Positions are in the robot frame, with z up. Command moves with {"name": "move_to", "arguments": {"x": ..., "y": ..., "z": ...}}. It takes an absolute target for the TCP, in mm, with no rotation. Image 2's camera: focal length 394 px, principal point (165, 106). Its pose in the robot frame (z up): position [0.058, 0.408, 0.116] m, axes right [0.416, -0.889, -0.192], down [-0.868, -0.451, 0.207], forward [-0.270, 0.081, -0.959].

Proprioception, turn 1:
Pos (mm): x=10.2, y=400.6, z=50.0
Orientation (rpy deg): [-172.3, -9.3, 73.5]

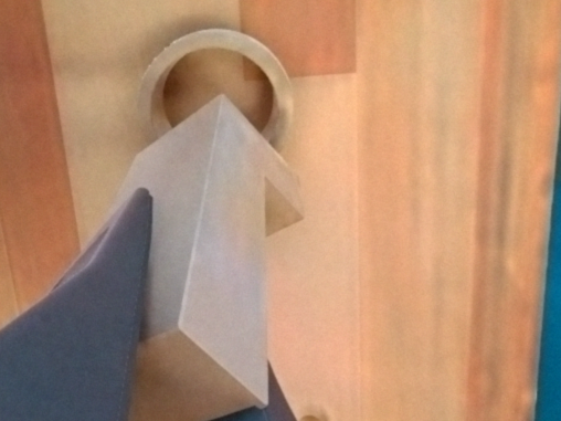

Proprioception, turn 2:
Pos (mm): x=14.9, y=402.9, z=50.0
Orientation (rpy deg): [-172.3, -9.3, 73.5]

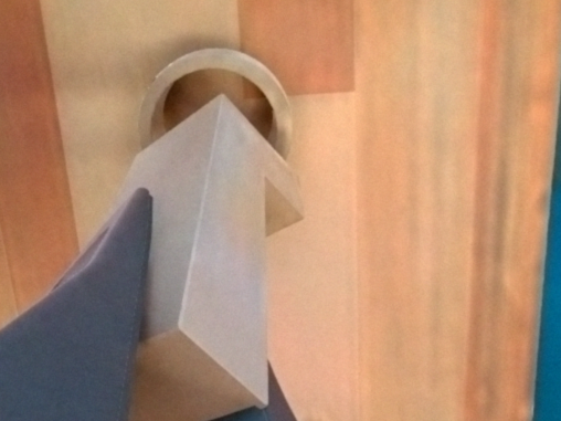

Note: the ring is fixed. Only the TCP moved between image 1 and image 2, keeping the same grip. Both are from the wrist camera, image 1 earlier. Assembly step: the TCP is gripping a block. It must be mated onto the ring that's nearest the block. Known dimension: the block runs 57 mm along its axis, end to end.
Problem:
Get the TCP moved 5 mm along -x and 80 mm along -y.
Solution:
{"name": "move_to", "arguments": {"x": 9.9, "y": 322.9, "z": 50.0}}

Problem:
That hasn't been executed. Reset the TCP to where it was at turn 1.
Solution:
{"name": "move_to", "arguments": {"x": 10.2, "y": 400.6, "z": 50.0}}
